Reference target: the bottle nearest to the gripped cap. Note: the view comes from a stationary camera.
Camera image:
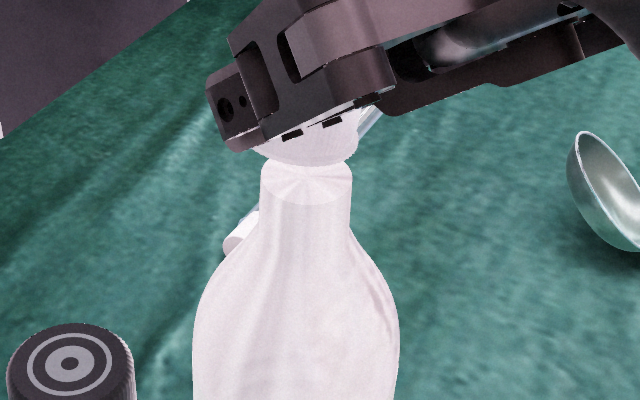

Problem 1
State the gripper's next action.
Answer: Tilt the gripped cap's top 7° to the left and 5° toward the viewer, pivoting on its lower end. Move the gripped cap 3.2 mm to the right and 4.2 mm toward the viewer. Then guide it straight on.
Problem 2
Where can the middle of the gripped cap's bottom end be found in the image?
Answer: (297, 132)
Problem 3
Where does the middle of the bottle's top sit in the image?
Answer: (306, 175)
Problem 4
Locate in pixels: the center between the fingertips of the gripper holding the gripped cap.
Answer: (290, 92)
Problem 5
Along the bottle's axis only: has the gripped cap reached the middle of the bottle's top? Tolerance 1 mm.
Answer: no
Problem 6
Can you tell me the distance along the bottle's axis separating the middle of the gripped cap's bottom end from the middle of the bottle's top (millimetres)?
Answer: 11.6 mm
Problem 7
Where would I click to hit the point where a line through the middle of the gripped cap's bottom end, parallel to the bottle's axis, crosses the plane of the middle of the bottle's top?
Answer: (295, 165)
